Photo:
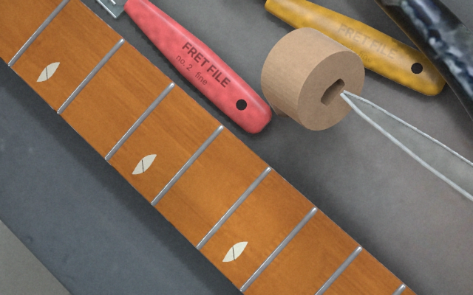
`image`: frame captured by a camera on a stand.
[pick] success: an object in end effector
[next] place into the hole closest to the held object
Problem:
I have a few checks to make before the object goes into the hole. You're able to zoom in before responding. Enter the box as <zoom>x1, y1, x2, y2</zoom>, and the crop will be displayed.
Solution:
<zoom>280, 30, 400, 150</zoom>
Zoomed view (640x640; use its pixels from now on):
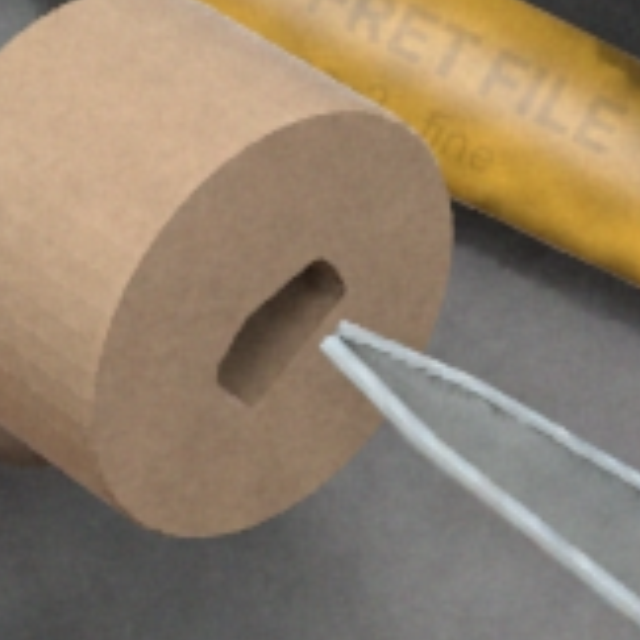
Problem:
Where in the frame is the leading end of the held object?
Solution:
[332, 336]
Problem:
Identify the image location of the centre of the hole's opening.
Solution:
[277, 329]
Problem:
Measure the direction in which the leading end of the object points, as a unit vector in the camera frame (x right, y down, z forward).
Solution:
[-0.61, -0.52, 0.59]
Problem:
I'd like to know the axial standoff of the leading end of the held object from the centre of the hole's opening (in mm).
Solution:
9 mm
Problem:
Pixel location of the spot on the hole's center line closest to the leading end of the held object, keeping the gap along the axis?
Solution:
[358, 383]
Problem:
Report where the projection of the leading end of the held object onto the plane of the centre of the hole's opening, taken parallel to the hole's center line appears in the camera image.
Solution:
[250, 282]
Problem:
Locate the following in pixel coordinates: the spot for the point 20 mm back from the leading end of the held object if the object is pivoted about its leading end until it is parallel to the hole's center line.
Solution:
[537, 469]
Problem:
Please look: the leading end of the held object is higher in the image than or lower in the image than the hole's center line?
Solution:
Higher
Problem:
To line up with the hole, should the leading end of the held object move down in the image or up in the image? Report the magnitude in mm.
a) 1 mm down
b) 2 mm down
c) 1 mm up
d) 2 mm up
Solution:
b
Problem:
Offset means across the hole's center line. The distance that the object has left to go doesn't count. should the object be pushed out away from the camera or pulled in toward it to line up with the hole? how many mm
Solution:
pushed out away from the camera, 5 mm
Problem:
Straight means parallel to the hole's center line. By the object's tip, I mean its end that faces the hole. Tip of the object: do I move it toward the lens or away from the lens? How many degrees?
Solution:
Away from the lens, 5°
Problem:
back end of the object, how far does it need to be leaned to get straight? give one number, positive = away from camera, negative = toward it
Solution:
-5°
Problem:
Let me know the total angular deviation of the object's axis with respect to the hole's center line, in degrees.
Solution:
5°
